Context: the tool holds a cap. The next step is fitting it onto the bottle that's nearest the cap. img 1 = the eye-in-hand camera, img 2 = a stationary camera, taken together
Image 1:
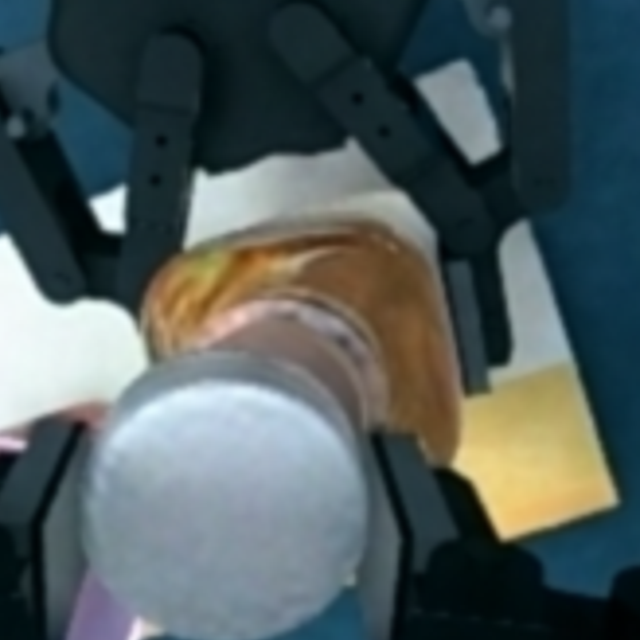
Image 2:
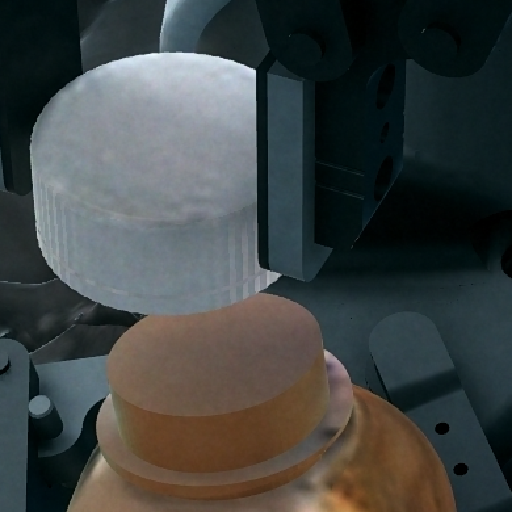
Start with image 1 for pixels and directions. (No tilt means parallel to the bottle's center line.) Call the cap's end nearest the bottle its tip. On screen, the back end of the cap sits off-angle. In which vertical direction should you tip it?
Up
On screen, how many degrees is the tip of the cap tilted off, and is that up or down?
6°, up
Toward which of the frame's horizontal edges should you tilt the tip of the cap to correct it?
Toward the bottom edge
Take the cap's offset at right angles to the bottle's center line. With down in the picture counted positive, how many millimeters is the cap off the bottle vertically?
1.5 mm
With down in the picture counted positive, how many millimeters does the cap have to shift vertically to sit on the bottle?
-1.5 mm
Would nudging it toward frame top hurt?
No
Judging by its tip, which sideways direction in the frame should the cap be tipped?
Right
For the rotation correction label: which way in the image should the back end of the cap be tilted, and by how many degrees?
Left, 11°
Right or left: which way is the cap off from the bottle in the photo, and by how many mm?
Left, 2.0 mm
